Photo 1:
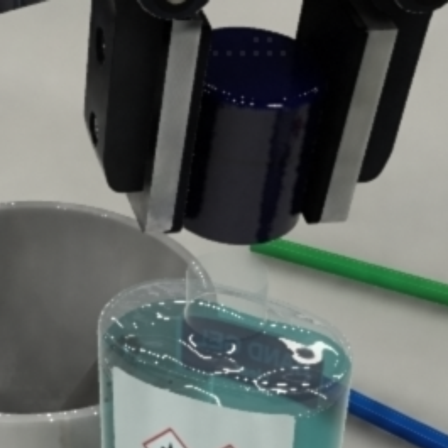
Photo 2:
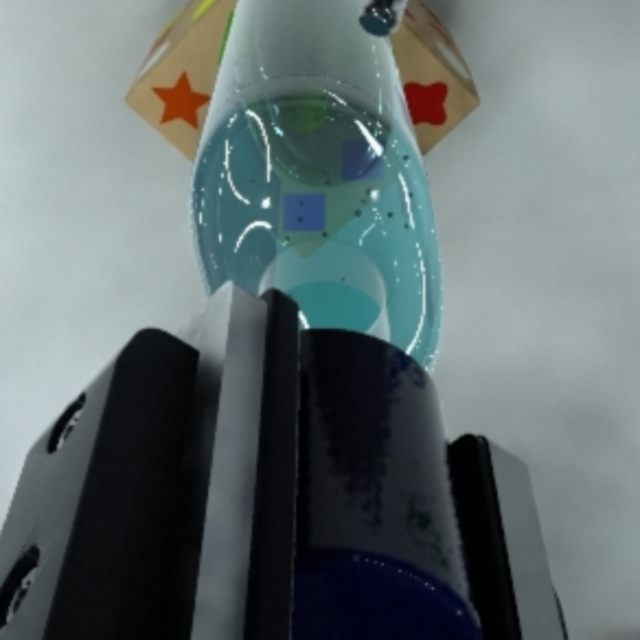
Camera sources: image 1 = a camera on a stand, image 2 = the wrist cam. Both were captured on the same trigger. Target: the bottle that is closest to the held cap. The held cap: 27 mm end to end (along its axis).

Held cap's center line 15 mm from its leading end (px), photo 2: x=323, y=542
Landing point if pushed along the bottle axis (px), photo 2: x=321, y=297
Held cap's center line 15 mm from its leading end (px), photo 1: x=243, y=127
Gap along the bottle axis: 24 mm
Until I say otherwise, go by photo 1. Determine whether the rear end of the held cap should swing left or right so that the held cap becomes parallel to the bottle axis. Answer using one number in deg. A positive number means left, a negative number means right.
5
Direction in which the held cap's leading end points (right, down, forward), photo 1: [-0.11, 0.67, 0.73]
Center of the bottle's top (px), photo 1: x=225, y=315
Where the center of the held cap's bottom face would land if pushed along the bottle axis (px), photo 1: x=226, y=316
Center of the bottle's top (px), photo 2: x=321, y=295
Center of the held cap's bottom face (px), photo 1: x=231, y=204
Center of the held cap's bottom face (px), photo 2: x=322, y=419
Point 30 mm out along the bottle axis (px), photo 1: x=232, y=171
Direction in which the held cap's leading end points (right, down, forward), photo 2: [0.00, -0.54, 0.84]
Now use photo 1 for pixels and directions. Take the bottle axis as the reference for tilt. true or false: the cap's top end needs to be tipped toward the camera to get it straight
false
